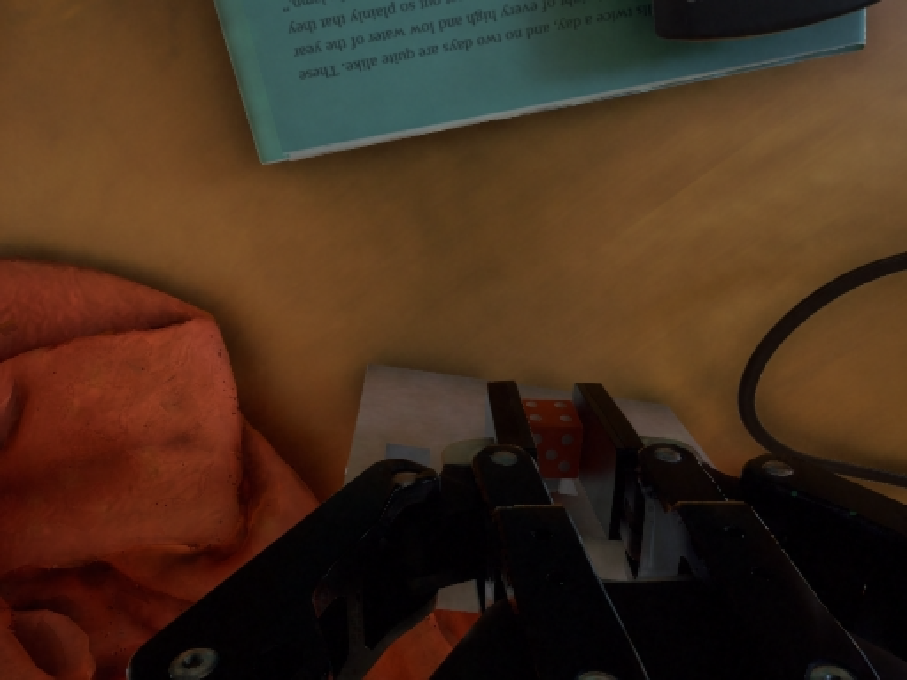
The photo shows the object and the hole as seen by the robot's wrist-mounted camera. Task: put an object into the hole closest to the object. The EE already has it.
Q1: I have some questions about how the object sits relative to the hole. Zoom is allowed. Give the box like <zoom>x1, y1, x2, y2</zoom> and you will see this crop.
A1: <zoom>450, 380, 630, 560</zoom>
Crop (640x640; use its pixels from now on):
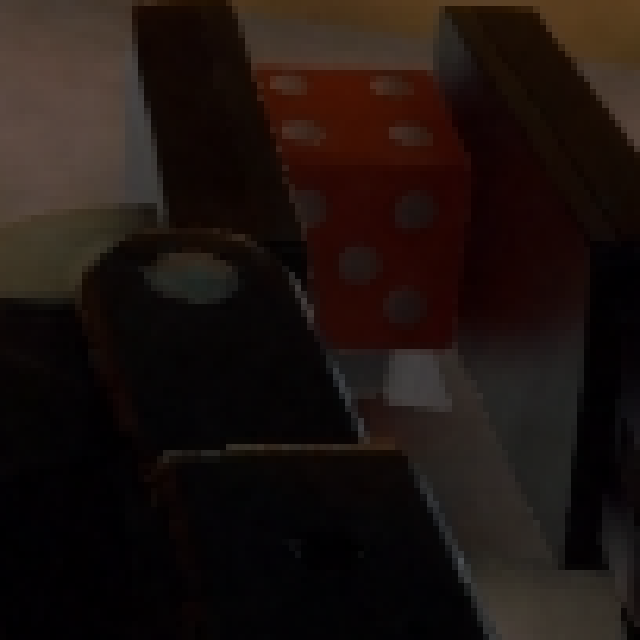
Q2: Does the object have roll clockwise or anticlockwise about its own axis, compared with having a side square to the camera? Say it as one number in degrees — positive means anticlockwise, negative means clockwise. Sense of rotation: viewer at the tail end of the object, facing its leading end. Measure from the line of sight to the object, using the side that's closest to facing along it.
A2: +11
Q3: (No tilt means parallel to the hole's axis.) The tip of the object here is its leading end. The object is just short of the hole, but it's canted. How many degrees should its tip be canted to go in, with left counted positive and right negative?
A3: +7°
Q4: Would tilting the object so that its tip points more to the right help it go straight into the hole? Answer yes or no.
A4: no
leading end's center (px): [331, 297]
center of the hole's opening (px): [321, 334]
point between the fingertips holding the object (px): [327, 132]
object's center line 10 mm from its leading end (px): [343, 171]
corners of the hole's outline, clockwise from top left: [199, 262], [408, 290], [454, 411], [225, 382]
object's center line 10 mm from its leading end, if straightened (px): [361, 172]
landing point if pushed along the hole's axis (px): [320, 345]
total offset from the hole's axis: 1.7 mm
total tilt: 7°
